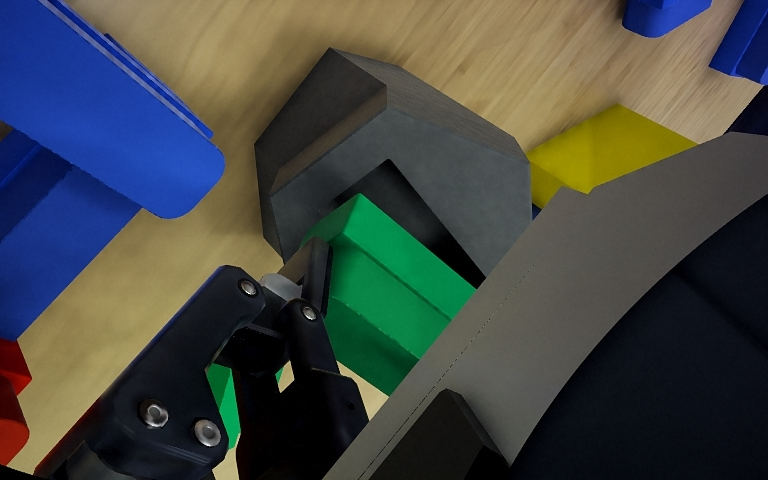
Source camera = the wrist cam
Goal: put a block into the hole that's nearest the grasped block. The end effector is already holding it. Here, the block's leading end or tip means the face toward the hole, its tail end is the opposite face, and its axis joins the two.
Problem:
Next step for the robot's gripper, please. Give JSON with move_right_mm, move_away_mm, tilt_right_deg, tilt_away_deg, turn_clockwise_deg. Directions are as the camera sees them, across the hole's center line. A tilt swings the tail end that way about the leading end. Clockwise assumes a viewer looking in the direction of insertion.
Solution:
{"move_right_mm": 3.7, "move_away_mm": 0.4, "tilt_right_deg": 16, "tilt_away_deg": -20, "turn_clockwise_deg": 8}
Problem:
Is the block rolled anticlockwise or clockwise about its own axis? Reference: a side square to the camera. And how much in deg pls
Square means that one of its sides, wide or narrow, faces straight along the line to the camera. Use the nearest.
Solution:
clockwise, 30°
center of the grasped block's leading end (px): [397, 264]
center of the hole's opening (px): [406, 247]
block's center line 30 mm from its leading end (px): [376, 330]
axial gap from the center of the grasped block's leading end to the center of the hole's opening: 13.5 mm
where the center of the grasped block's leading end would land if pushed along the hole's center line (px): [397, 247]
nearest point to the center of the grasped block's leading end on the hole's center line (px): [407, 264]
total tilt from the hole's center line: 25°
